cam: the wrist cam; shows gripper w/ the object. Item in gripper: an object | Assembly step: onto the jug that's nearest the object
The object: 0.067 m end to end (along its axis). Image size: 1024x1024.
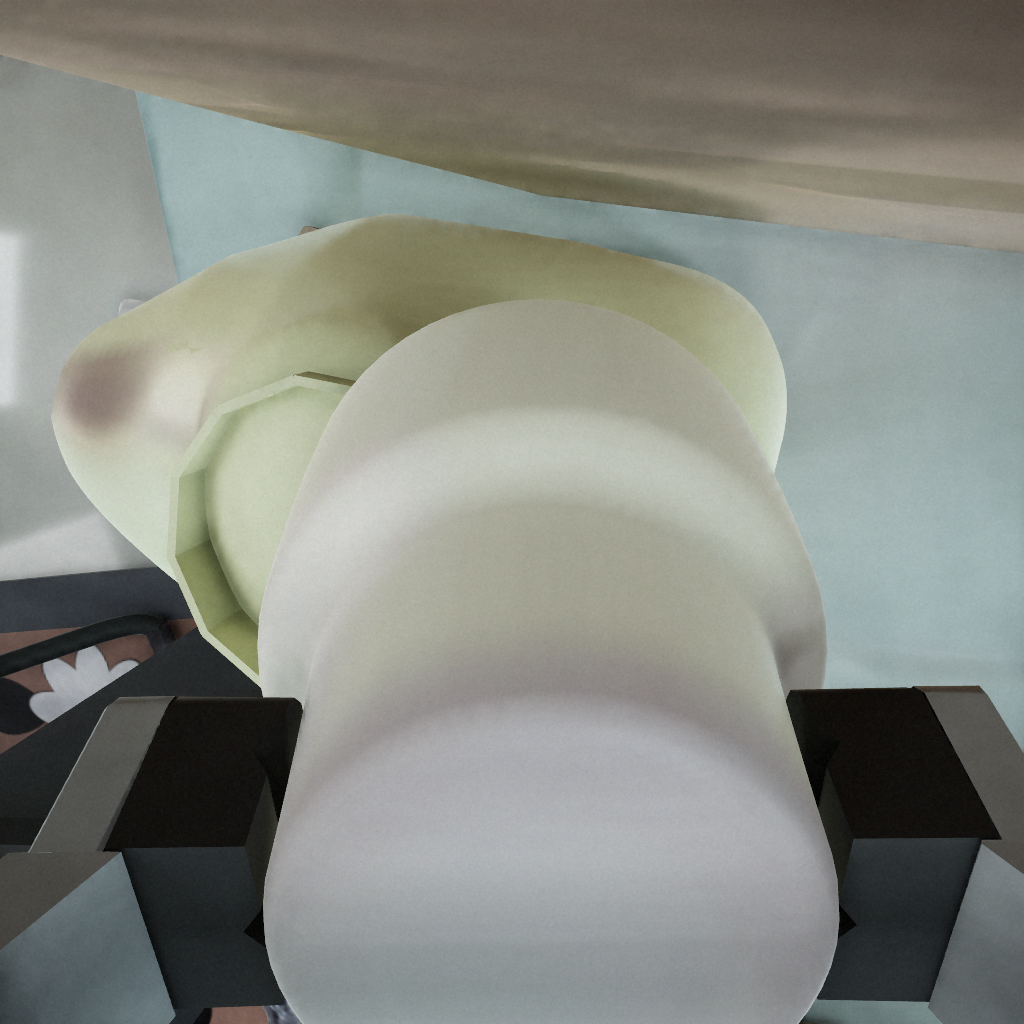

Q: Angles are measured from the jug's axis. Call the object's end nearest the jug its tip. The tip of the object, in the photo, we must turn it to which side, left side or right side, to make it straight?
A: right

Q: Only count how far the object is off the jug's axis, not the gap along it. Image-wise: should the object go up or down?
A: Down

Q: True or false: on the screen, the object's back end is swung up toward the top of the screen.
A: False

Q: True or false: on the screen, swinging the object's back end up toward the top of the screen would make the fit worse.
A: False

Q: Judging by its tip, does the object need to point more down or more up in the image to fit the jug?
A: down

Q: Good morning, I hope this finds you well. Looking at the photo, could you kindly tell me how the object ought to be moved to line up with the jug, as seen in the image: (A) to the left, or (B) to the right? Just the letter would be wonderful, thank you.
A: A

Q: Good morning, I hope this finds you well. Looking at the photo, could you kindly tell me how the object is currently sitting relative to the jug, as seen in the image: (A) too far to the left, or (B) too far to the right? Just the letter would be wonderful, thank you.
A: B
